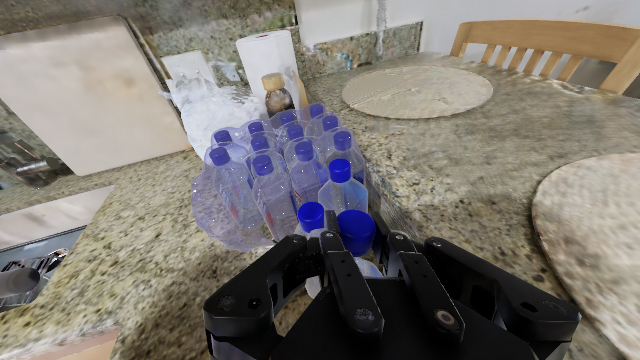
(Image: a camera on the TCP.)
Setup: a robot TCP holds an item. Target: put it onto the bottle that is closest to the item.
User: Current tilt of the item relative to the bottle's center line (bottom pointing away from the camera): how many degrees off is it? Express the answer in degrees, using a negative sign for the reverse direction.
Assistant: -7
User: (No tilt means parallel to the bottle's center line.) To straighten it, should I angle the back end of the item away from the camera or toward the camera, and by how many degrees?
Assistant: Toward the camera, 7 degrees
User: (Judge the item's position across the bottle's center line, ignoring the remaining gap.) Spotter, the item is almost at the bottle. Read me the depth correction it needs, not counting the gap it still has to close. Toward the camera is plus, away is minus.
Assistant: +8.7 mm
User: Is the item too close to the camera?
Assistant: No.
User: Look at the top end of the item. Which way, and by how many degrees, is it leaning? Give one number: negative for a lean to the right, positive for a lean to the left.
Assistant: -9°
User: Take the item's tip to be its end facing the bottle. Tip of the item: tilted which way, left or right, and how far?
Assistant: 9° to the left
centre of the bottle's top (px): [354, 268]
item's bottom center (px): [352, 240]
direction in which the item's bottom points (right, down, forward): [-0.04, 0.82, 0.57]
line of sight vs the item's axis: 40 degrees
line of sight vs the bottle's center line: 25 degrees
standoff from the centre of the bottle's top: 27.9 mm
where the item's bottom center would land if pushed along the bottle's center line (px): [353, 258]
